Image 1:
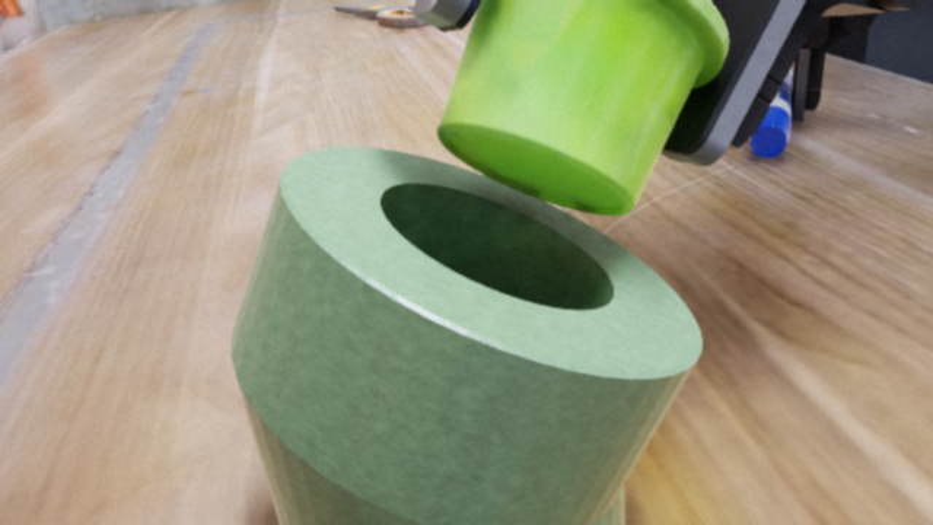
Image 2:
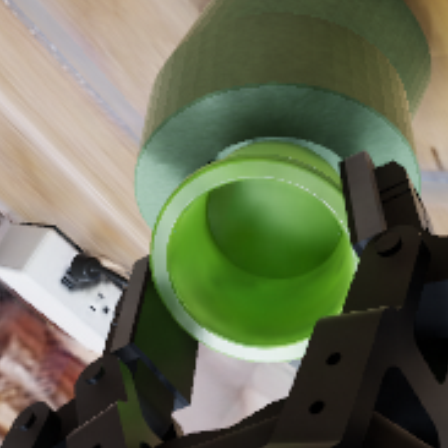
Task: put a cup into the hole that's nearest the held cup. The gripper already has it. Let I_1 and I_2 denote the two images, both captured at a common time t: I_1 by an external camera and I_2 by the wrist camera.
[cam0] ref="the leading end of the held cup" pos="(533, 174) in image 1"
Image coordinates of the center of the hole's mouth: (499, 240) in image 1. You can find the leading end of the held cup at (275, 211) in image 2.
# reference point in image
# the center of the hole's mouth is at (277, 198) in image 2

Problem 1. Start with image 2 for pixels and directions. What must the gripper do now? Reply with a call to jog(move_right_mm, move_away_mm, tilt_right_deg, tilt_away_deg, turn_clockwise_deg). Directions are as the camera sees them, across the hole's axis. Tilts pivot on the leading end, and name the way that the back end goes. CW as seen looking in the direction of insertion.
jog(0.4, 7.7, 6, 26, 0)
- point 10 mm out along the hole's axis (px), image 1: (520, 193)
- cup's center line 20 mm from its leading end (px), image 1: (570, 80)
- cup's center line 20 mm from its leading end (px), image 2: (267, 241)
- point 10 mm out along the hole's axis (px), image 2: (276, 224)
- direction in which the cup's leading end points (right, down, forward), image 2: [0.13, -0.44, 0.89]
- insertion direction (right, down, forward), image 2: [0.03, -0.79, 0.61]
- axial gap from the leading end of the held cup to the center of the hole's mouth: 12.4 mm
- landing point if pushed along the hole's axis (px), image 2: (276, 179)
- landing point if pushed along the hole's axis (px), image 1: (507, 231)
